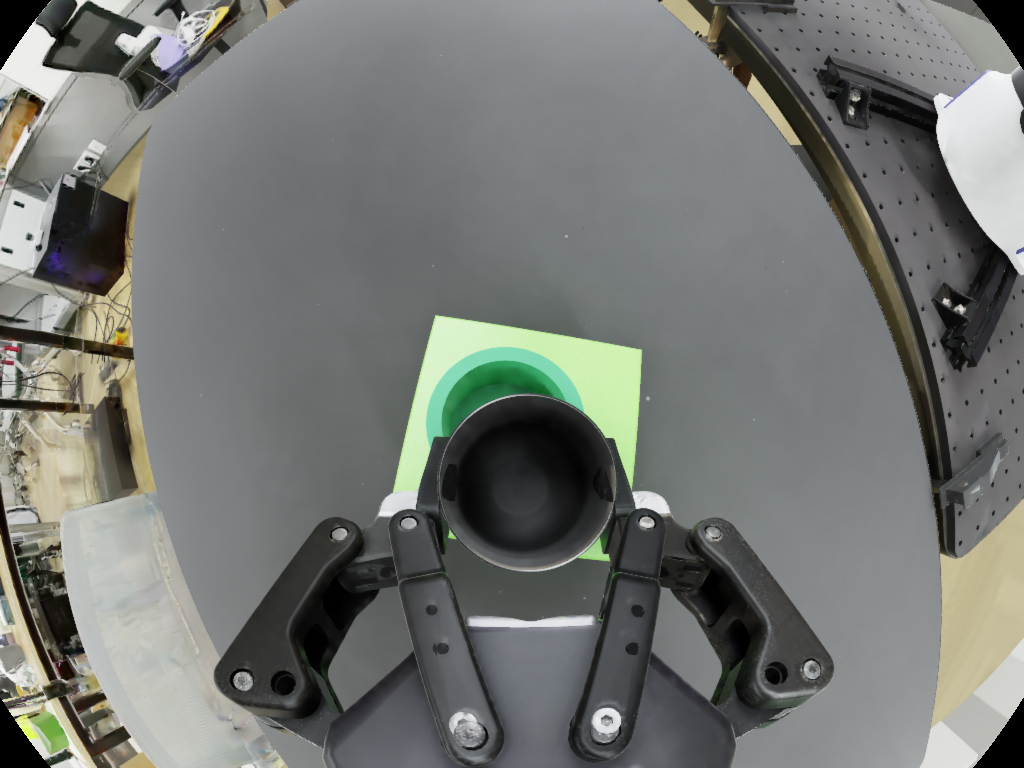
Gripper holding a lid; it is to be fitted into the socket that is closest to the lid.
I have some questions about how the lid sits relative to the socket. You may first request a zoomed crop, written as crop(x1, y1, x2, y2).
crop(300, 270, 730, 700)
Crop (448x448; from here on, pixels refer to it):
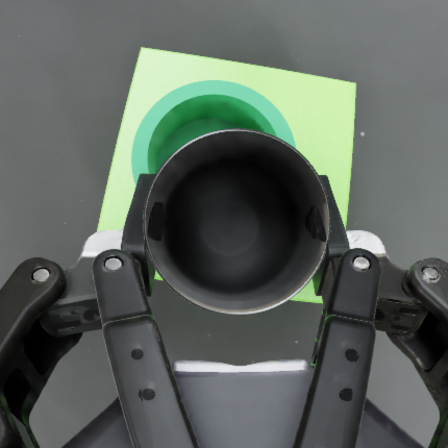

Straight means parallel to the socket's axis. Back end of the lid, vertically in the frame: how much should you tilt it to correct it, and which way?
3°, up

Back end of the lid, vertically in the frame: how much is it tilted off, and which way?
3°, down

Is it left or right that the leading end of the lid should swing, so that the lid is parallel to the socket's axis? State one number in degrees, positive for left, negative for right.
+1

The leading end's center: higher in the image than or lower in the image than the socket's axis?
Lower

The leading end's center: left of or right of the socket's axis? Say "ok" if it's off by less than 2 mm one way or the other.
Right

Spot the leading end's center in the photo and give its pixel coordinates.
[229, 226]

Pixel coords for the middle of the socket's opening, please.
[214, 156]

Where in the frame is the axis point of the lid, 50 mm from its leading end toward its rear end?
[237, 221]

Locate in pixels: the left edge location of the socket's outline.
[147, 155]

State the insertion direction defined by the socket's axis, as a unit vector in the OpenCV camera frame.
[-0.04, 0.33, 0.94]

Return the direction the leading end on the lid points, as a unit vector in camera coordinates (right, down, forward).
[-0.03, 0.28, 0.96]

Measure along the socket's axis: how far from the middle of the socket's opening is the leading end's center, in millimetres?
Can't tell exactly from nearly end-on: probably 0 to 15 mm. A look from the side would help.

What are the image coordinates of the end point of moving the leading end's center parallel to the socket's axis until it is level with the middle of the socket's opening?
[228, 227]
